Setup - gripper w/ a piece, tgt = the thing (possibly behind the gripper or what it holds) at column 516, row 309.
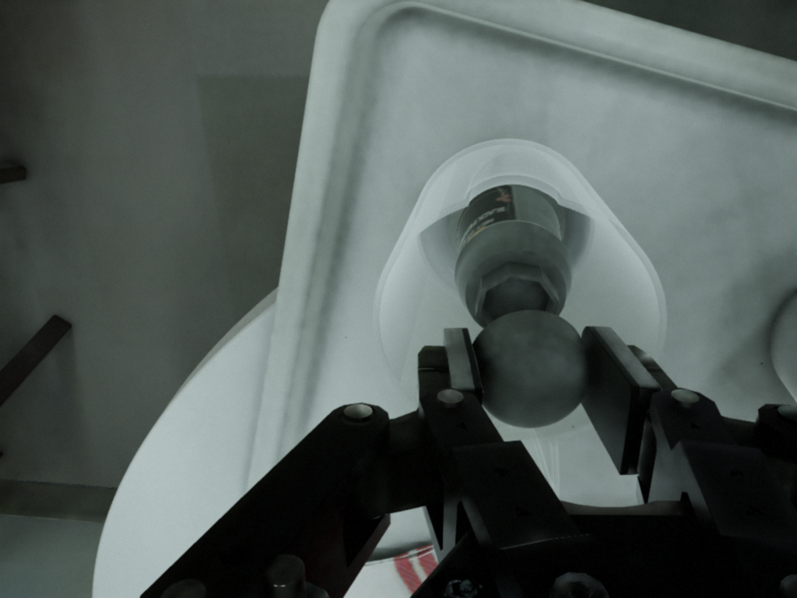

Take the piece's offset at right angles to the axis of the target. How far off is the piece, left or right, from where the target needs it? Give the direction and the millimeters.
1 mm right

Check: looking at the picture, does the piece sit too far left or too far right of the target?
Too far right

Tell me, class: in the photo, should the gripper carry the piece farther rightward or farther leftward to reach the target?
It should carry it farther leftward.

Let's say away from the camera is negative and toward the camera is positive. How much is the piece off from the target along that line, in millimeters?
-2 mm

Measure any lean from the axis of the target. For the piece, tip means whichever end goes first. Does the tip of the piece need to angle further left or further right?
Further right

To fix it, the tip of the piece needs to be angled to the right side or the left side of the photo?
It needs to be angled to the right side.

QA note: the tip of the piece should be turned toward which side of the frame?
Right

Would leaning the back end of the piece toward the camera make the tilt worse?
Yes

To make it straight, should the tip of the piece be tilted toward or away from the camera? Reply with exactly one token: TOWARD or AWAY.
TOWARD
